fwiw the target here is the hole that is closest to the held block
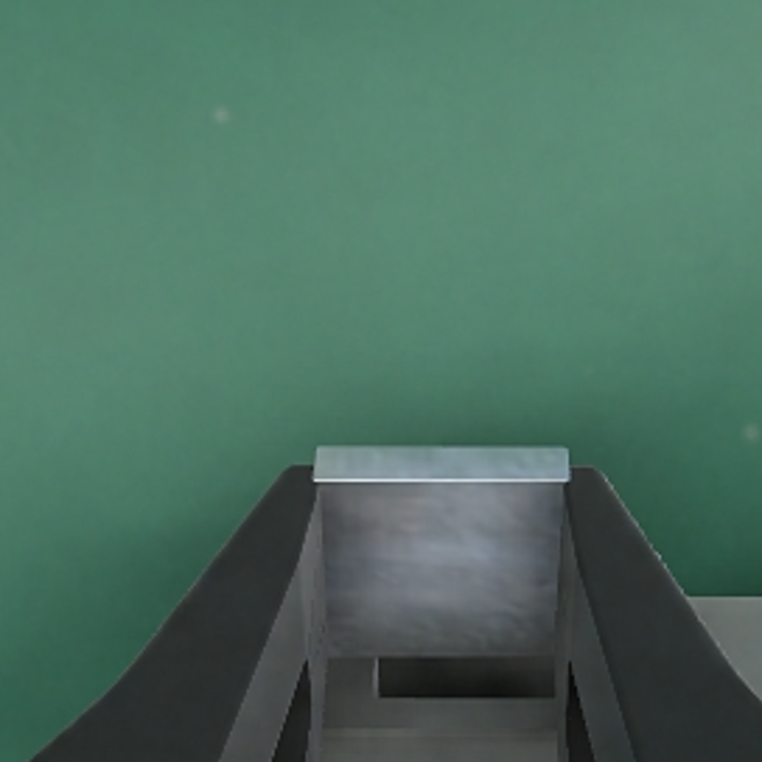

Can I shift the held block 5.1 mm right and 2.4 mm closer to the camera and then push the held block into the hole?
Yes. It's already straight, so go ahead.
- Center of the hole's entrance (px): [502, 671]
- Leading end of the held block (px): [442, 638]
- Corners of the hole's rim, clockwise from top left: [376, 644], [628, 644], [634, 699], [371, 698]
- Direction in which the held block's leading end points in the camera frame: [-0.03, 0.86, 0.50]
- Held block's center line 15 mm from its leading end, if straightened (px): [440, 504]
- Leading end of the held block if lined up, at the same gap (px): [502, 660]
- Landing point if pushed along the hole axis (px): [442, 648]
